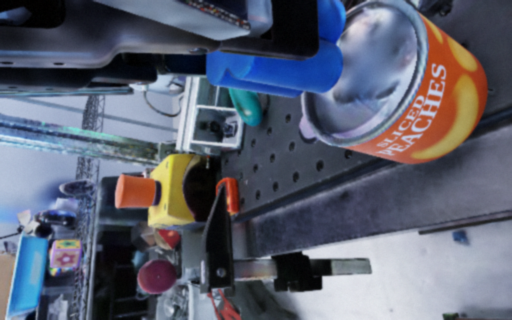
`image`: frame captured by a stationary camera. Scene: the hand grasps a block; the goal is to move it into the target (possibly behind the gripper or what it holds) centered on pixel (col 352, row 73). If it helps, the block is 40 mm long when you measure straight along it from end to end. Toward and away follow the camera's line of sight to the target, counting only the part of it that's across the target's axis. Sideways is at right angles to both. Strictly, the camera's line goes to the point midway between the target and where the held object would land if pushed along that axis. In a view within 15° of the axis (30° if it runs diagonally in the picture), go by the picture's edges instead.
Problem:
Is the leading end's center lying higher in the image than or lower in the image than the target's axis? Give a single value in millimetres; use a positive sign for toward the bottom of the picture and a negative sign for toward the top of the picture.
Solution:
-0.8

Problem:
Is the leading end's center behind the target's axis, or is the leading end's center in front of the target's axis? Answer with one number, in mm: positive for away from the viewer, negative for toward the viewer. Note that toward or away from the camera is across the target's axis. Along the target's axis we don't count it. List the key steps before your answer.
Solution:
Leading end at (310, 51), target at (352, 73)
Gap along the axis ≈ 19.1 mm
Pushed straight in, it lands at (340, 66)
Its miss has a component of 14.0 px away from the viewer
Scale that way ≈ 1.58 px/mm
Offset = 14.0 / 1.58 = 8.9 mm
So: 8.9

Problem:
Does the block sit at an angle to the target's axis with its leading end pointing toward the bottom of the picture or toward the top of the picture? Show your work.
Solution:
Leading end at (310, 51)
10 mm back along its center line: (292, 46)
If it were straight, that would be at (292, 43)
The difference has a component of 3.2 px toward the bottom of the picture
At about 2.64 px/mm, that's 3.2 / 2.64 = 1.2 mm
Its back end leans asin(1.2 / 10) = 7° that way, so its leading end points toward the top of the picture
So: up

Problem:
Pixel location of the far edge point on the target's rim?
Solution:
(314, 56)

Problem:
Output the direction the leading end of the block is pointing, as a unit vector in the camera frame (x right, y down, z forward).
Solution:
[0.82, 0.00, 0.57]

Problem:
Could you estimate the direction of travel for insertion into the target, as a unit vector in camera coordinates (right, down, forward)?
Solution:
[0.81, 0.14, 0.56]
